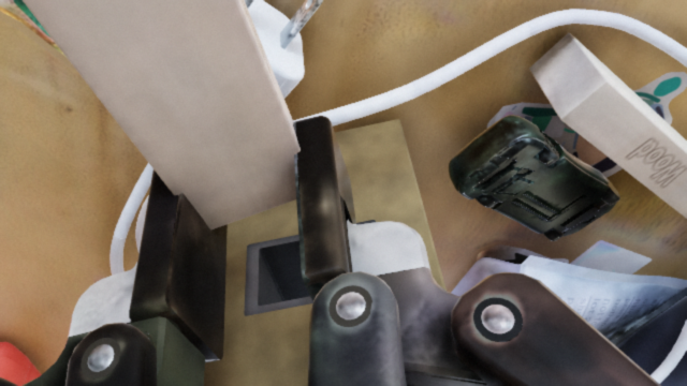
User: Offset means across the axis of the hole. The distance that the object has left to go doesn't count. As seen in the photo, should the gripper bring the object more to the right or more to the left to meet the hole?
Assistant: It should bring it more to the right.

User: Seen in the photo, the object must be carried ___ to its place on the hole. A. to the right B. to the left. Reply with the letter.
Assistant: A

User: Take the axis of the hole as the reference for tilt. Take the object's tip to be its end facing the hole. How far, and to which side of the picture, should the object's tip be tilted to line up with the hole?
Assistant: 4° to the left

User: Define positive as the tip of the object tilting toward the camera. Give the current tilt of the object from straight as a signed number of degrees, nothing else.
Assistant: -9

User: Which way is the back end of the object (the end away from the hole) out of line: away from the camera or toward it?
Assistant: Toward it

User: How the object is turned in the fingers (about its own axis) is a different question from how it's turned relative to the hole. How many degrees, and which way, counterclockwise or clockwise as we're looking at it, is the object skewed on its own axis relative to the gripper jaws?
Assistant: 9 degrees counterclockwise

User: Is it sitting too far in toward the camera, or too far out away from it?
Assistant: Too far in toward the camera

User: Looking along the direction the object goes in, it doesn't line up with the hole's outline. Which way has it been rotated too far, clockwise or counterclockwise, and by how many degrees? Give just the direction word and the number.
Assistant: counterclockwise 9

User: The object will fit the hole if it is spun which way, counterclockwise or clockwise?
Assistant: clockwise
